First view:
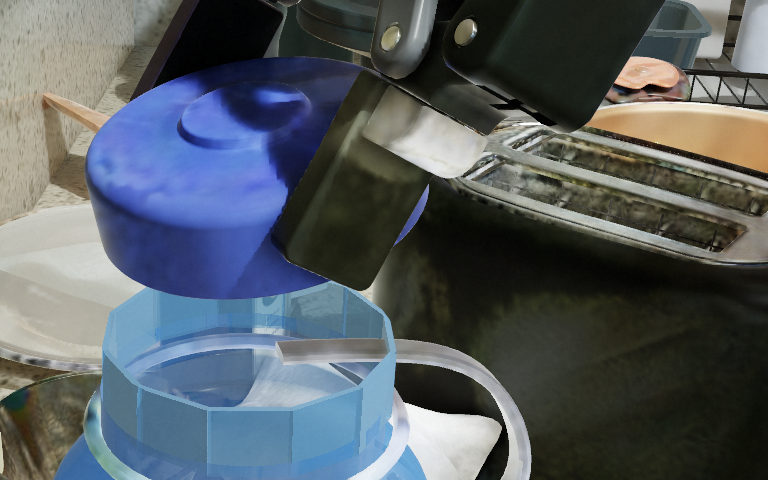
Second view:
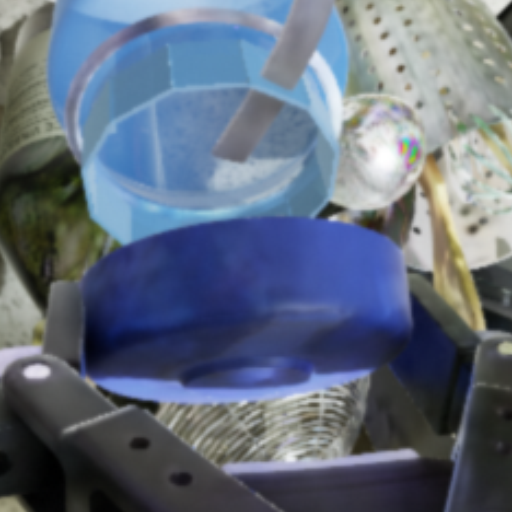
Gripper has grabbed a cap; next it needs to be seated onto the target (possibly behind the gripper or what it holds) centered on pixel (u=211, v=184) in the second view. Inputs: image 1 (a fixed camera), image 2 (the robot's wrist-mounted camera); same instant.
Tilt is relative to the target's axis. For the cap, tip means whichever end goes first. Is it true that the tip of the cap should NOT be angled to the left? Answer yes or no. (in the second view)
no
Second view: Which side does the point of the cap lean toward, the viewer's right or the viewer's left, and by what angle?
The viewer's right, 3°
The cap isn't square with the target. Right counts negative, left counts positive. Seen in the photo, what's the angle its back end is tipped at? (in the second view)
3°
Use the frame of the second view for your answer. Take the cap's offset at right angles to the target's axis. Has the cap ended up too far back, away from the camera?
No
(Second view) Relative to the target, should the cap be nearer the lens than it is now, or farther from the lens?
Farther
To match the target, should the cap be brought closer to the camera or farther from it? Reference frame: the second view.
Farther
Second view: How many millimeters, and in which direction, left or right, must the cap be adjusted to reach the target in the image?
4 mm, left
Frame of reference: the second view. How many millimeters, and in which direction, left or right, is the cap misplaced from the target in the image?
4 mm, right
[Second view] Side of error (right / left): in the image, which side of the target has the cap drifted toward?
Right
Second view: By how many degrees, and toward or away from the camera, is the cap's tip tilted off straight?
14 degrees, toward the camera.
